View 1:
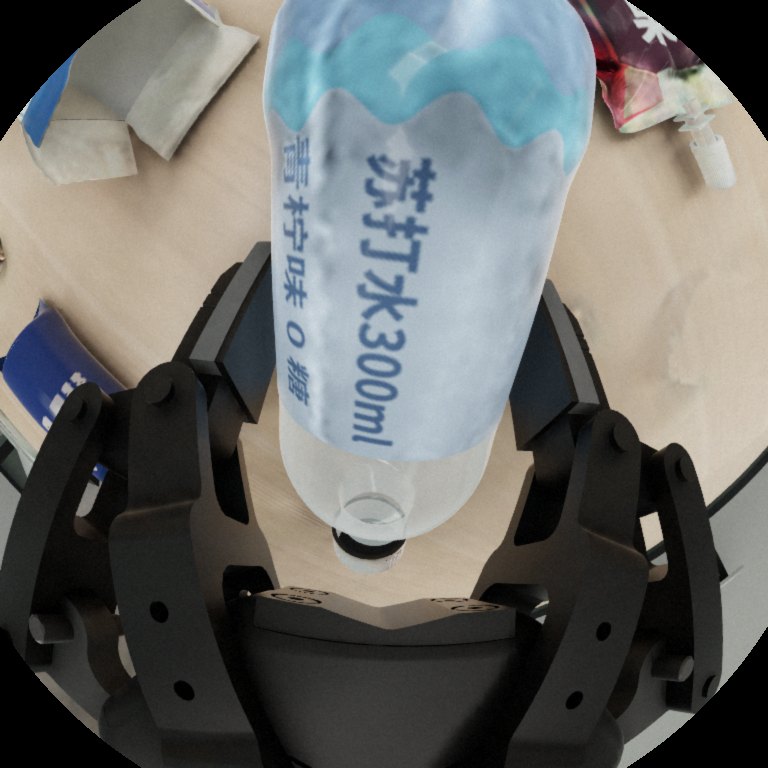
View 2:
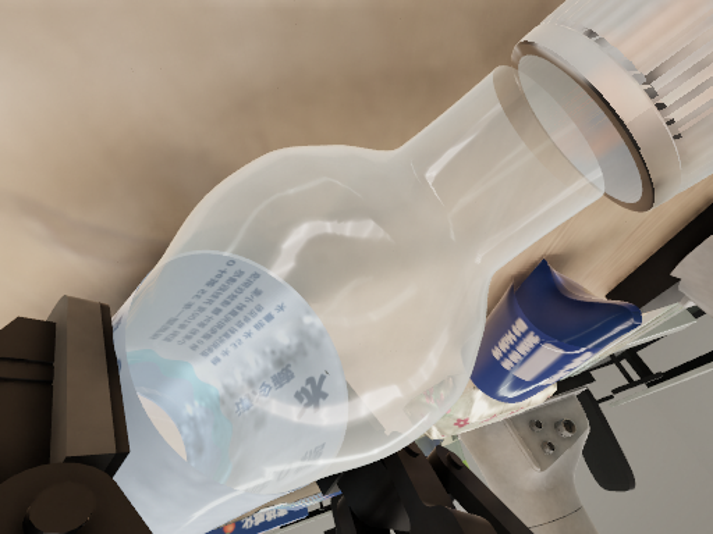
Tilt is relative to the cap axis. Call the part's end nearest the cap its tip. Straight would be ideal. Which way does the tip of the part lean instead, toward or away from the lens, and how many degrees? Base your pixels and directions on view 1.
Away from the lens, 2.6°

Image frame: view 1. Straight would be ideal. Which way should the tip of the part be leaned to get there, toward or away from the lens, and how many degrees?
Toward the lens, 2.6°

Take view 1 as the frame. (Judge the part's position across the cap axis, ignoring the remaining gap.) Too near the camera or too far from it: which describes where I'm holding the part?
Too far from it.

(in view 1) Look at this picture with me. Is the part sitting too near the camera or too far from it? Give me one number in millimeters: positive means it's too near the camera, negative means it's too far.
-2.0 mm

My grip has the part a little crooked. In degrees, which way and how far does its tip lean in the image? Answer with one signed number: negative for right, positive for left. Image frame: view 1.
2.3°

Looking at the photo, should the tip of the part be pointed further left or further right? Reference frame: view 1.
It should be pointed further right.

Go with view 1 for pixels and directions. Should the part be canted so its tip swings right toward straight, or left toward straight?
Right

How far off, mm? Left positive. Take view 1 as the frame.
-1.3 mm

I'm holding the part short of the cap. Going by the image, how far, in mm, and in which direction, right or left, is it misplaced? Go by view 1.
1.3 mm, right

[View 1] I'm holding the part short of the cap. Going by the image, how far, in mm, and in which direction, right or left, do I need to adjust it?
1.3 mm, left
